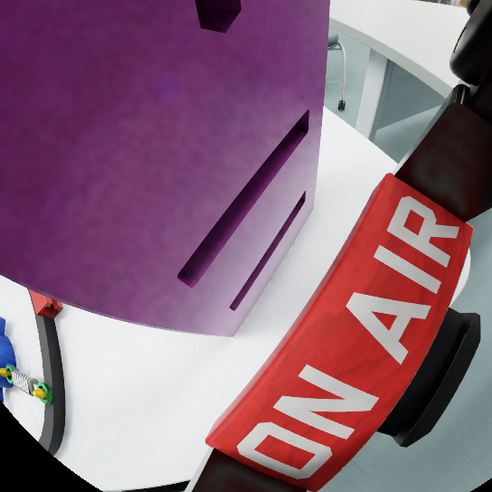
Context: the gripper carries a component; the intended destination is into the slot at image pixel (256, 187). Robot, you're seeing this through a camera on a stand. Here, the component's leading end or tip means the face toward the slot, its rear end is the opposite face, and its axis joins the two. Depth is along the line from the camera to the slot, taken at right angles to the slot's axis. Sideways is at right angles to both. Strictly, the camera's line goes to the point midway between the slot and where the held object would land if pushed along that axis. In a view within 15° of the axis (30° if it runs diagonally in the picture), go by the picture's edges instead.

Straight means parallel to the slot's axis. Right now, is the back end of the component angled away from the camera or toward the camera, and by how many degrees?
Away from the camera, 6.8 degrees

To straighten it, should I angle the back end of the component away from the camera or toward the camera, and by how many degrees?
Toward the camera, 6.8 degrees

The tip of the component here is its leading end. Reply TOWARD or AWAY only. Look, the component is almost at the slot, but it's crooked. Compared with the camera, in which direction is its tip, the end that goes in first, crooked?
TOWARD

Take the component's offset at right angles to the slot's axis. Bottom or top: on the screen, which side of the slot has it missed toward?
bottom

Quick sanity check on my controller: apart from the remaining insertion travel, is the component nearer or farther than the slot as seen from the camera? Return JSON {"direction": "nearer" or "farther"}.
{"direction": "nearer"}

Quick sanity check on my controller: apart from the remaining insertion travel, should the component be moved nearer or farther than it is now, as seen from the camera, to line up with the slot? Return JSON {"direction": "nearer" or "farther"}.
{"direction": "farther"}

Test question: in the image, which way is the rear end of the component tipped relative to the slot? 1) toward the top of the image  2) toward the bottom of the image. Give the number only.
2

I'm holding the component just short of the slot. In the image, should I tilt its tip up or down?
Down

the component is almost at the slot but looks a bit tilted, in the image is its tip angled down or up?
its tip is angled up.
